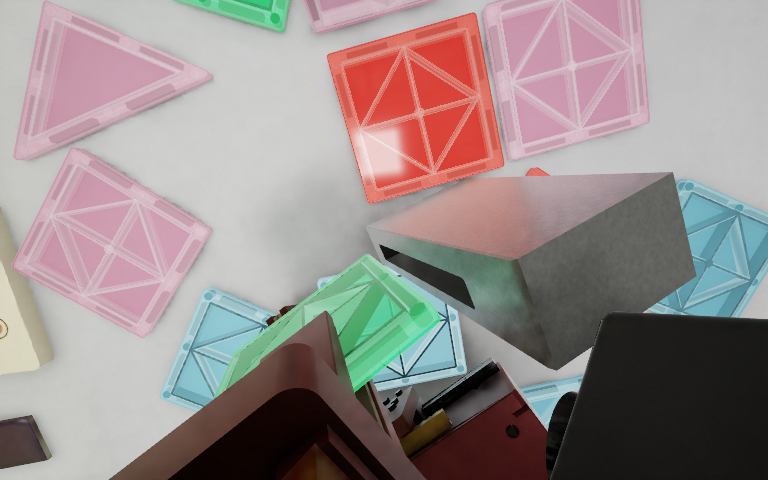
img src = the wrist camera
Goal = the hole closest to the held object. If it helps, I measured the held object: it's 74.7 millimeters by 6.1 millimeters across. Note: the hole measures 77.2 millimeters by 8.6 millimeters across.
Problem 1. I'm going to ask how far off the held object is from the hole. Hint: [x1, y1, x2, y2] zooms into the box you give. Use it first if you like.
[240, 120, 510, 390]
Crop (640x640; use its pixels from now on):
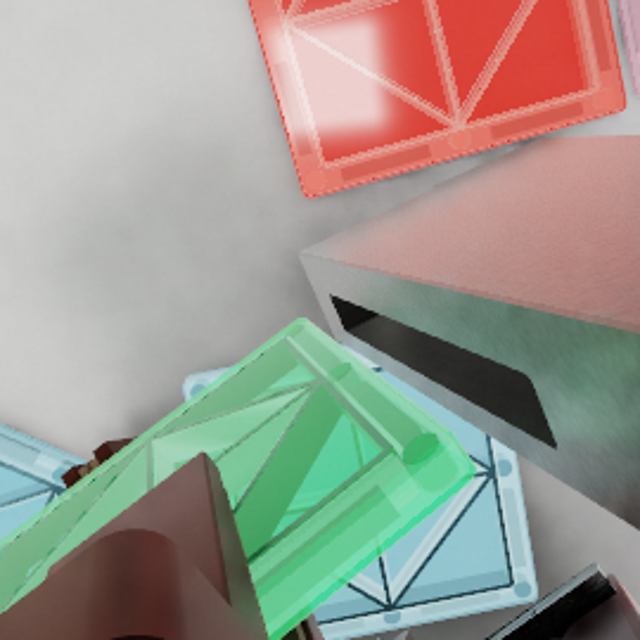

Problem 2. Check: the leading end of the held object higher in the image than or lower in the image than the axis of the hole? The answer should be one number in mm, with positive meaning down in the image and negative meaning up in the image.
0.4

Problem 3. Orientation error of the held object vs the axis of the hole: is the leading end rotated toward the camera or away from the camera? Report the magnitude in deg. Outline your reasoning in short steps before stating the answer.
If it were straight, the held object would be seen about 80° from end-on
It's seen about 84° from end-on
Its rear end leans 84 - 80 = 4° away from the camera, so its leading end points toward the camera
=> Toward, 4 degrees

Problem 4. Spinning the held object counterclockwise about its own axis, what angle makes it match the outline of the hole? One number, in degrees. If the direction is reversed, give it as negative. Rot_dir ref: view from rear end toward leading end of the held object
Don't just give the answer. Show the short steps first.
Across its leading end, its midline runs from (353, 353) to (374, 383)
Matched to the hole, that would run from (353, 353) to (375, 384)
So it's rolled about 2° clockwise
=> 2

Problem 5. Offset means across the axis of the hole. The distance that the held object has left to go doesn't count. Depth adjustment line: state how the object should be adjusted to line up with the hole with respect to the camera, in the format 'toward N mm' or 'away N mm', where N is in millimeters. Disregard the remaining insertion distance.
toward 5.9 mm

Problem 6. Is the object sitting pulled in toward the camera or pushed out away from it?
Pushed out away from the camera, 5.9 mm.

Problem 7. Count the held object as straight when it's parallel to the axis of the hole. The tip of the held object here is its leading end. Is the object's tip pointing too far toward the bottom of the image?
No

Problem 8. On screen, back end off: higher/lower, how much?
Lower, 10°

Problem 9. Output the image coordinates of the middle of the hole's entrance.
(404, 345)

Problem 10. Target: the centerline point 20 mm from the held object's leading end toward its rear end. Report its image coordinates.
(258, 450)

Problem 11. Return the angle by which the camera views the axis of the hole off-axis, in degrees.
76 degrees

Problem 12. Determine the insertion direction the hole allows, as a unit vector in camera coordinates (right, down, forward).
[0.88, -0.43, 0.20]

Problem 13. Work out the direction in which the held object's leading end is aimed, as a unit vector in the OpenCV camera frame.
[0.79, -0.59, 0.14]

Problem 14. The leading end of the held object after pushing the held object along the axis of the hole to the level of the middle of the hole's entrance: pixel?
(397, 351)

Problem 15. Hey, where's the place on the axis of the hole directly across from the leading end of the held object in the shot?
(369, 363)

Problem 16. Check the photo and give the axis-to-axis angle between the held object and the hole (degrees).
11 degrees
